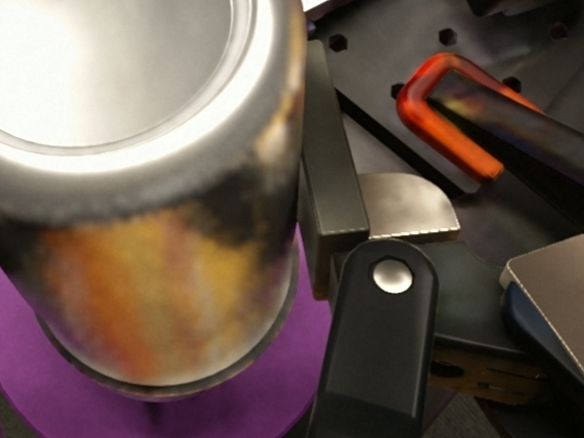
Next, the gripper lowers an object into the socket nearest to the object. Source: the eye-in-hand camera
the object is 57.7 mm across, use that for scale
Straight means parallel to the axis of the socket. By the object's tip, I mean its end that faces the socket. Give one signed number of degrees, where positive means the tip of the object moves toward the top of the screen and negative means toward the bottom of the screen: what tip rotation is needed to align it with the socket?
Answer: 16
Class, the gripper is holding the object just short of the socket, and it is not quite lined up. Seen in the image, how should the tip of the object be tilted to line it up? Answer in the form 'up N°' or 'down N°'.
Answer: up 16°
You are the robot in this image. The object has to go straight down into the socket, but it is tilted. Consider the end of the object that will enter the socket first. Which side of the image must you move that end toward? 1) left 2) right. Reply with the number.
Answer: 1
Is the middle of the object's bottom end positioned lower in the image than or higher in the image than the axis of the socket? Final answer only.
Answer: higher
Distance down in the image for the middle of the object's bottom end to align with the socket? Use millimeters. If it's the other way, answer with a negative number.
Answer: 4
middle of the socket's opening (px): (156, 285)
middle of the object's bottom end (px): (159, 257)
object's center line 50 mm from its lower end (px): (125, 145)
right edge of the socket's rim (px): (269, 284)
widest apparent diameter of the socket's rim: 228 px
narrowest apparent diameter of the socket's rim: 222 px
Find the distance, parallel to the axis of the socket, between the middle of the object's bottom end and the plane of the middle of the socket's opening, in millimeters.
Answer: Can't tell exactly from nearly end-on: probably 31 to 53 mm. A side view would settle it.
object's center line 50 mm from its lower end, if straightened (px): (172, 230)
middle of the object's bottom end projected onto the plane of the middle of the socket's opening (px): (153, 269)
